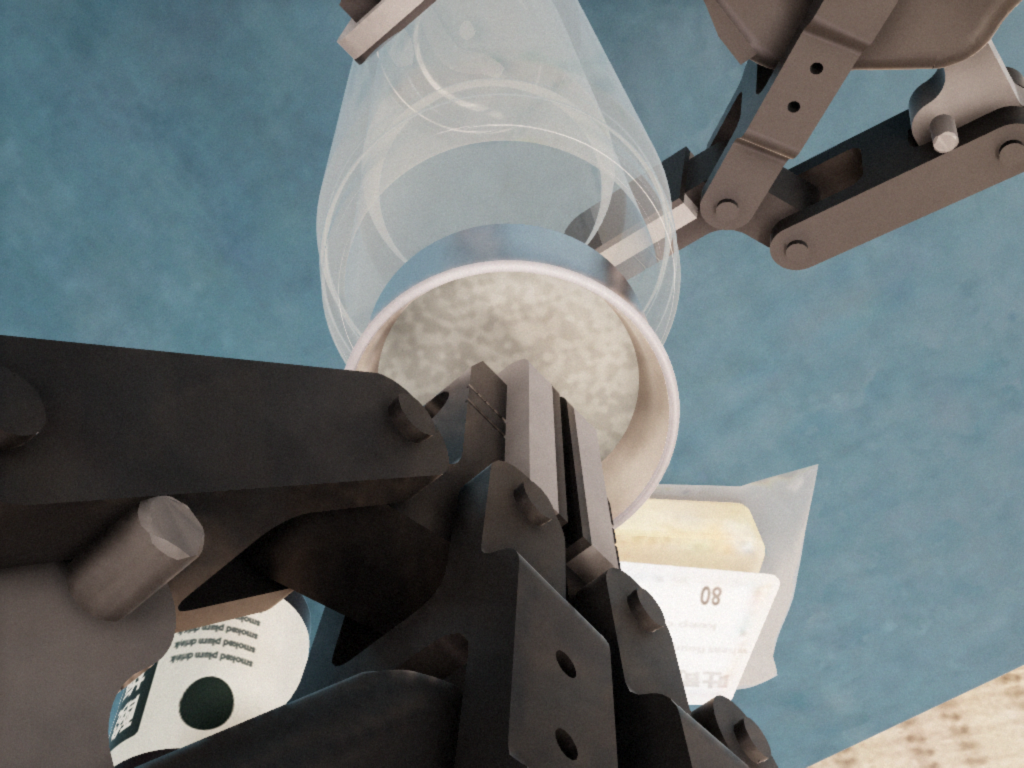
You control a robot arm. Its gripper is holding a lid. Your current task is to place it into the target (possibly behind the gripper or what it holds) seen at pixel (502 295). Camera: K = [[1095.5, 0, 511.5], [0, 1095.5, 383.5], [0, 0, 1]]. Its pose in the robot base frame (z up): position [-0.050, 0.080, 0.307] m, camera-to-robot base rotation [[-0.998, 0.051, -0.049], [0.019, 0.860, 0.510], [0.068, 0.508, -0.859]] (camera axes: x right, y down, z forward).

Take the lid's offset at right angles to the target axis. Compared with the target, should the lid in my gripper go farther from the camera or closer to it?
It should go closer to the camera.
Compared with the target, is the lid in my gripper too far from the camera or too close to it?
It's too far from the camera.
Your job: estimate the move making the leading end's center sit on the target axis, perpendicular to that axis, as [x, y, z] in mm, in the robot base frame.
[0.2, -6.9, 0.0]
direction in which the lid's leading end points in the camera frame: [-0.01, -0.45, 0.89]
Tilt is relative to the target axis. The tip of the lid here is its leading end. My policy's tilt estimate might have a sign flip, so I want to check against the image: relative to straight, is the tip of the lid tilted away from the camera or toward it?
The tip is tilted away from the camera.
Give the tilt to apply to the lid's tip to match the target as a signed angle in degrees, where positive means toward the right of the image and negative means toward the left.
-3°
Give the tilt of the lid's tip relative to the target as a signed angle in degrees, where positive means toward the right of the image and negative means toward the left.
+3°
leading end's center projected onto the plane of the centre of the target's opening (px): x=504, y=331
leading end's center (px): x=508, y=360
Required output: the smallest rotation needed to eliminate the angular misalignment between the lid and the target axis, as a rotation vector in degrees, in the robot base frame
[-4, -3, 0]
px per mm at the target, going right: 5.8
